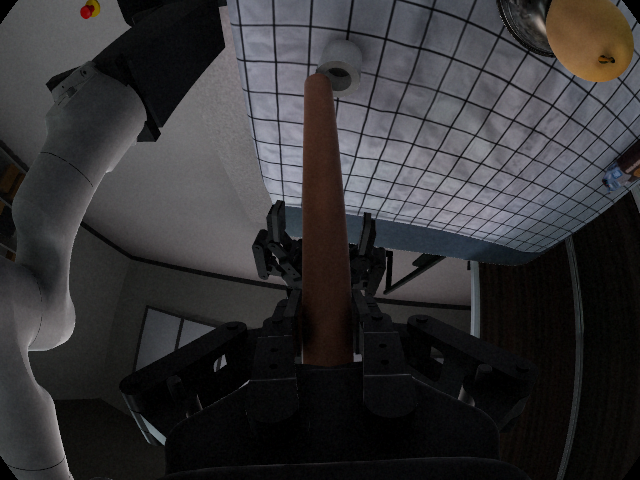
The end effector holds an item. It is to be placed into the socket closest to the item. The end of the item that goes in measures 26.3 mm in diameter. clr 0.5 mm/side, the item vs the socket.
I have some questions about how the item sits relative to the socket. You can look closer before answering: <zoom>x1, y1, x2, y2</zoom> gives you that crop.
<zoom>260, 20, 380, 140</zoom>
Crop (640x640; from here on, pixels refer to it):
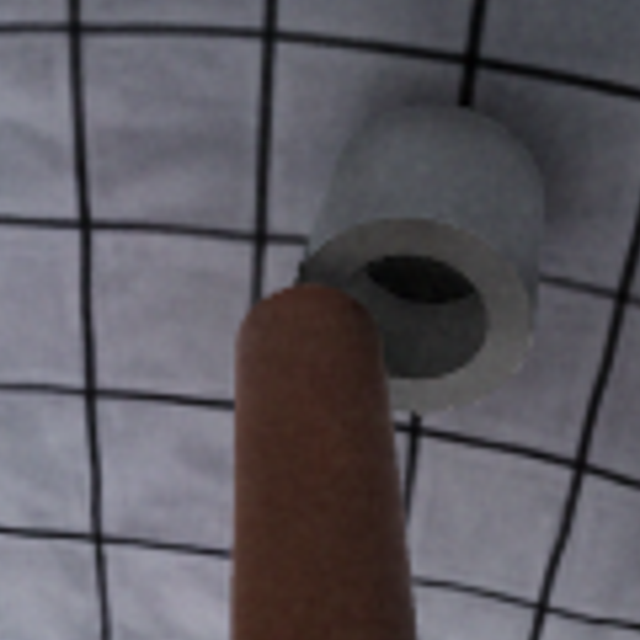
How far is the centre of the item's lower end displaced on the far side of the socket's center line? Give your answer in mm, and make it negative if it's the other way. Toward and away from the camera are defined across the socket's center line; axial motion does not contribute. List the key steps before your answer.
Leading end at (308, 340), socket at (411, 318)
Gap along the axis ≈ 2.7 mm
Pushed straight in, it lands at (310, 333)
Its miss has a component of 37.0 px away from the camera
Scale that way ≈ 4.51 px/mm
Offset = 37.0 / 4.51 = 8.2 mm
Final answer: 8.2
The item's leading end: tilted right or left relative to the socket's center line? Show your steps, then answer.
Leading end at (308, 340)
50 mm back along its center line: (314, 503)
If it were straight, that would be at (259, 506)
The difference has a component of 53.3 px right
At about 6.49 px/mm, that's 53.3 / 6.49 = 8.2 mm
Its back end leans asin(8.2 / 50) = 9° that way, so its leading end points left
Final answer: left
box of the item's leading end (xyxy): [236, 280, 379, 397]
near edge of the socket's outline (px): (429, 257)
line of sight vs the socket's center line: 31°
